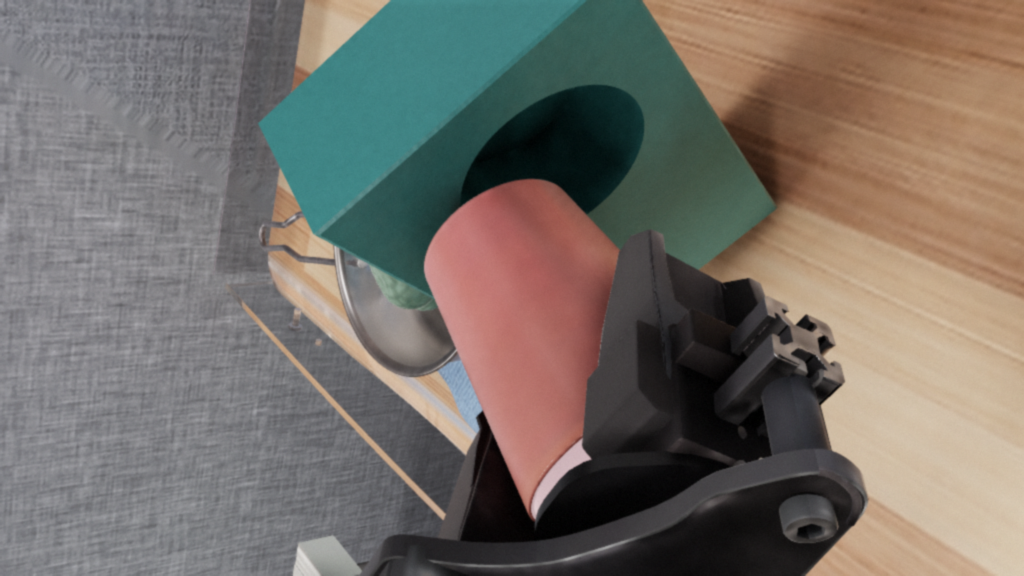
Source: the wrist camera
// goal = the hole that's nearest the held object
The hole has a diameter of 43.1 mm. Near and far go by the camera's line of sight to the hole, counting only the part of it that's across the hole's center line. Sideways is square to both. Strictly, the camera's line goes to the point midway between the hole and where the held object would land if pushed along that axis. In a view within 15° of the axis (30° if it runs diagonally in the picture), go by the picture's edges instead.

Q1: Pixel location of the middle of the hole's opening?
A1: (554, 169)
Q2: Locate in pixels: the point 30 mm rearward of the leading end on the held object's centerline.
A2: (572, 352)
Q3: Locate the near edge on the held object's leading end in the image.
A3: (466, 199)
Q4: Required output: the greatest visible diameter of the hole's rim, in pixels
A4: 210 px
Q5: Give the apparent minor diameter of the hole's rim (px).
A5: 121 px
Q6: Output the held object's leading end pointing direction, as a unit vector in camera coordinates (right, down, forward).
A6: [-0.46, -0.71, 0.53]
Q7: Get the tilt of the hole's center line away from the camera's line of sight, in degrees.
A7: 55°
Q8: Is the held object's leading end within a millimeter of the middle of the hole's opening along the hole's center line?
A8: no
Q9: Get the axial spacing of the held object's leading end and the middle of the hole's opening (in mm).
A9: 9.6 mm
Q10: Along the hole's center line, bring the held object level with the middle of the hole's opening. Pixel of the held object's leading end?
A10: (476, 206)
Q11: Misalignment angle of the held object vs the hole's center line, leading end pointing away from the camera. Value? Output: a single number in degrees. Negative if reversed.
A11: 1
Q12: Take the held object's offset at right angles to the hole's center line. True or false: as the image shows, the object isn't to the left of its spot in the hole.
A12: False
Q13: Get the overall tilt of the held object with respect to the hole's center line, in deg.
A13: 1°
